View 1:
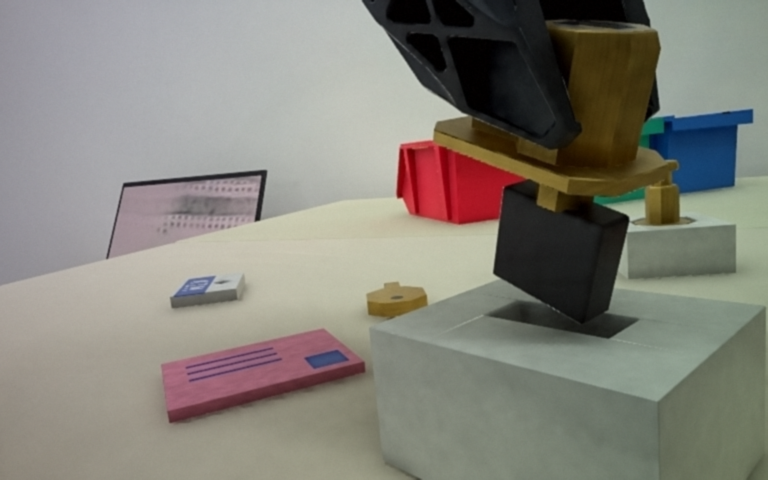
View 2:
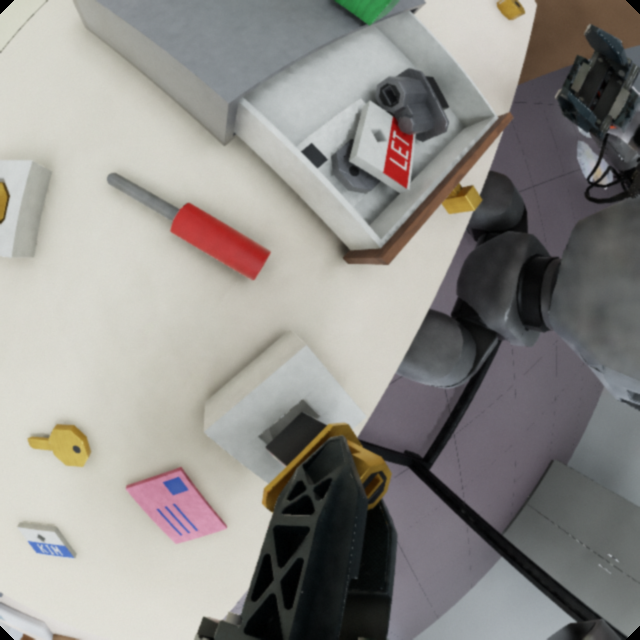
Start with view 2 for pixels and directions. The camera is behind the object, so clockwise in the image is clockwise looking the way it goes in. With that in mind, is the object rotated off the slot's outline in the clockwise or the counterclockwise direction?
It's rotated off in the clockwise direction.

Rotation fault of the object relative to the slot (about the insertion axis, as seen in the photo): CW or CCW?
CW

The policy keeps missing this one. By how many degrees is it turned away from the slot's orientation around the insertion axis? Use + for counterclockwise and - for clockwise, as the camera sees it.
-7°

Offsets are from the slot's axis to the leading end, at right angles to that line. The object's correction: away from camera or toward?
Toward the camera.

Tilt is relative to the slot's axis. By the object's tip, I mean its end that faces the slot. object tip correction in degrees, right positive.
19

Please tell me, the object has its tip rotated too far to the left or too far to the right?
Too far to the left.

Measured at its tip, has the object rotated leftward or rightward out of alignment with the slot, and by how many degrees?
Leftward, 19°

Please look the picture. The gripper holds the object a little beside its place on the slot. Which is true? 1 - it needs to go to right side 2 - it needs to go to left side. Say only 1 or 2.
1

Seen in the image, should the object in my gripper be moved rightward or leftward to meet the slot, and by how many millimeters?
Rightward, 2.6 mm
